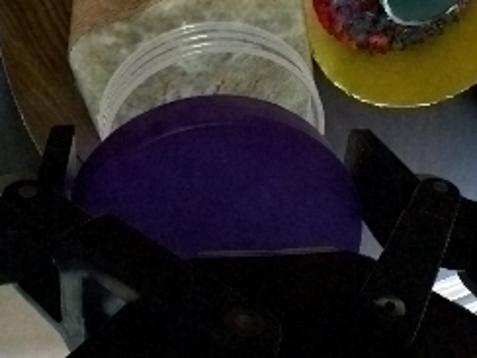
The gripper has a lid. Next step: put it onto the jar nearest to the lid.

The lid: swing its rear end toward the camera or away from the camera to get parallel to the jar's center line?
away
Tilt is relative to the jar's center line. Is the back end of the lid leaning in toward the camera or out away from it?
toward
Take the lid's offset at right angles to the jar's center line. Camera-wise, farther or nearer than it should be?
Nearer
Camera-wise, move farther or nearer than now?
Farther
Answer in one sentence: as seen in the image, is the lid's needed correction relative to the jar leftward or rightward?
Its needed correction is rightward.
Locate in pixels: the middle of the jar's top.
(217, 147)
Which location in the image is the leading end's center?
(210, 233)
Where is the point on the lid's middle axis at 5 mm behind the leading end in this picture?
(212, 242)
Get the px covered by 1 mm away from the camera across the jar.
1.9
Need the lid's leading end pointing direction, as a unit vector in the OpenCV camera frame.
[-0.03, -0.36, 0.93]
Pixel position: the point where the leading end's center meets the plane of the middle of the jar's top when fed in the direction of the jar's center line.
(192, 149)
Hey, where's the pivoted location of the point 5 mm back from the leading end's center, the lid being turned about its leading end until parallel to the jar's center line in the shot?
(213, 245)
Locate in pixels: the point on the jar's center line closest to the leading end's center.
(239, 231)
